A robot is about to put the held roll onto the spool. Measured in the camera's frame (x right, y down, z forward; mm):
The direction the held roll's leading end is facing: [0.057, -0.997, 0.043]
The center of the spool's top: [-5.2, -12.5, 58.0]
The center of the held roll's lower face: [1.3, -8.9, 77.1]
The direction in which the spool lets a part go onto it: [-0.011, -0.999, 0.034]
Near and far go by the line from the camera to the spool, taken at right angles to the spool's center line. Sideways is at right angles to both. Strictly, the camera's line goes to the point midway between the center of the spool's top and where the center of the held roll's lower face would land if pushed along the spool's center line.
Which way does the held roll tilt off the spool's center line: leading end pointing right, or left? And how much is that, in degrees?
4 degrees right

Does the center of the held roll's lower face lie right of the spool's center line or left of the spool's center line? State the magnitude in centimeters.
0.7 cm right

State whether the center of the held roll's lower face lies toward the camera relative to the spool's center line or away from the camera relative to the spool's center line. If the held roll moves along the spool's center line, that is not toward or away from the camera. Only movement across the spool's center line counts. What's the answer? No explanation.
away
